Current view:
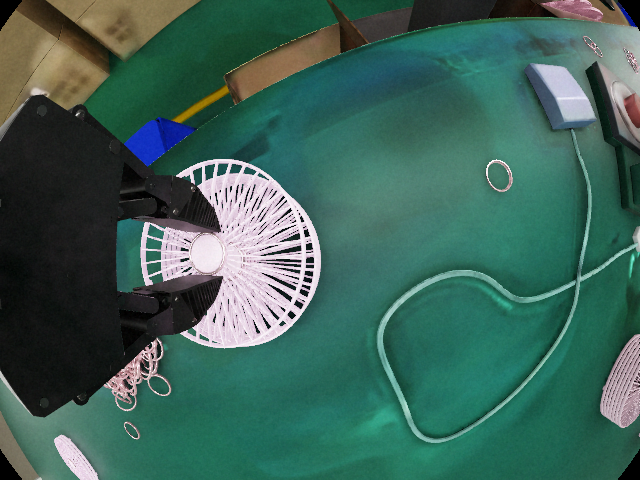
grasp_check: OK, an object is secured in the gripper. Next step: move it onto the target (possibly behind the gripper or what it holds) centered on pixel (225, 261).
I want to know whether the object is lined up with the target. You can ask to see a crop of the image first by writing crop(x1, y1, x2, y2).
crop(120, 190, 360, 430)
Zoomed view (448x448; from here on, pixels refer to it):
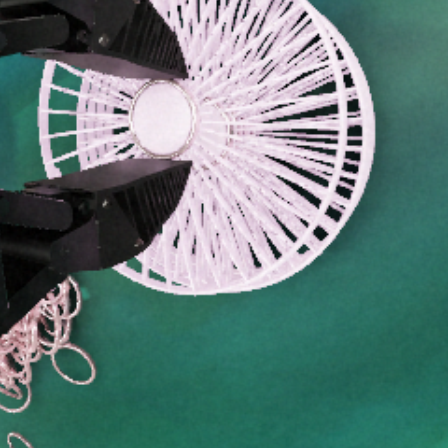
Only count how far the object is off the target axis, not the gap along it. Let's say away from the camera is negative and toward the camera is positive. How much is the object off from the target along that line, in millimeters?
-4.8 mm
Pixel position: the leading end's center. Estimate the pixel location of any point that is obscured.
[175, 118]
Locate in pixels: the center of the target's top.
[197, 133]
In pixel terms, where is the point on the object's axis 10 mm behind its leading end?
[163, 119]
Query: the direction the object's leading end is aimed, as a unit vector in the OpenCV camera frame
[0.10, 0.04, 0.99]
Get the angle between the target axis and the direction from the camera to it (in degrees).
27°
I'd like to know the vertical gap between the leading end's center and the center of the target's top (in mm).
9.2 mm
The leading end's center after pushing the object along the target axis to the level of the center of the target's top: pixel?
[185, 118]
